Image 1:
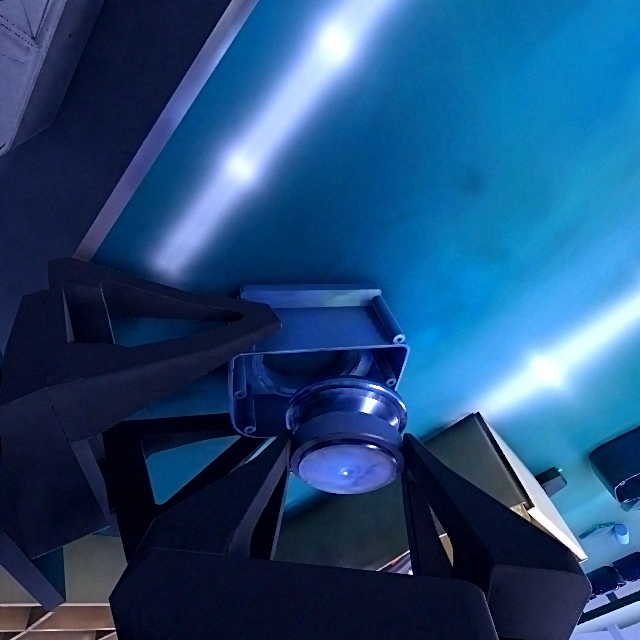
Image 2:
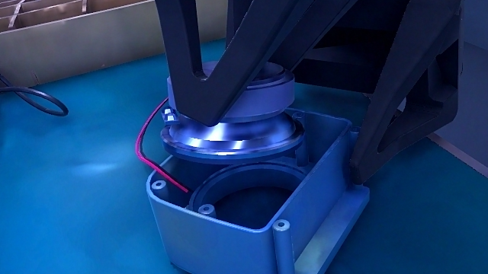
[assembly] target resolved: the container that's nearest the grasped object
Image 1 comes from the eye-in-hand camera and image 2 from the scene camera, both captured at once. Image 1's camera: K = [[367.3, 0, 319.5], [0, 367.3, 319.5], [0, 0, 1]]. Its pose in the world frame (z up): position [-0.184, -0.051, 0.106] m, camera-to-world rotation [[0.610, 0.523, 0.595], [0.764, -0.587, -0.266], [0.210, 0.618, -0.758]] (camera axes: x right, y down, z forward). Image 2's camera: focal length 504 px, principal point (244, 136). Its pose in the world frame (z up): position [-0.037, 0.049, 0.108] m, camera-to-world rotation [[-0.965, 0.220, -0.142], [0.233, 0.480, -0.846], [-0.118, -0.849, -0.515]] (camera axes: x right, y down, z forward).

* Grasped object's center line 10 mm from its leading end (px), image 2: (232, 112)
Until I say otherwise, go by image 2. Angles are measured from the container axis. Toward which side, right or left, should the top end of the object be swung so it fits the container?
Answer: left
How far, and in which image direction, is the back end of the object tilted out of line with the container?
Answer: 6° to the right
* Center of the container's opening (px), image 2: (247, 153)
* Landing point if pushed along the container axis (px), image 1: (338, 392)
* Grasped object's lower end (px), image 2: (233, 138)
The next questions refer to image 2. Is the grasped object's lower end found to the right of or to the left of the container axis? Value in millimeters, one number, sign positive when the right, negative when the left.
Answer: -4.8
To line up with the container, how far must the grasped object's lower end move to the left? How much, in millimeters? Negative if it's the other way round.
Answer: -4.8
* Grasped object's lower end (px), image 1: (345, 414)
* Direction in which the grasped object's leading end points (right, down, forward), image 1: [0.02, -0.64, 0.77]
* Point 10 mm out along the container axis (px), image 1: (322, 413)
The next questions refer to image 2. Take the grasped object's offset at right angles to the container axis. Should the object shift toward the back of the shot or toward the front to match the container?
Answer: Toward the back
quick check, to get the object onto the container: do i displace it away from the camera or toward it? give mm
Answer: away from the camera, 8.3 mm
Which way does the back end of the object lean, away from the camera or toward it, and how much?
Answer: Away from the camera, 12 degrees.
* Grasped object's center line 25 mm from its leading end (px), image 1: (347, 468)
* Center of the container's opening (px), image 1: (317, 395)
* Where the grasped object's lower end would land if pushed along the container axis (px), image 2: (237, 166)
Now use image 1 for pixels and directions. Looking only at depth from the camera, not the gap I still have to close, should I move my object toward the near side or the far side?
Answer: Toward the near side.
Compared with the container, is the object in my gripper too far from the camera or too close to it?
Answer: It's too far from the camera.
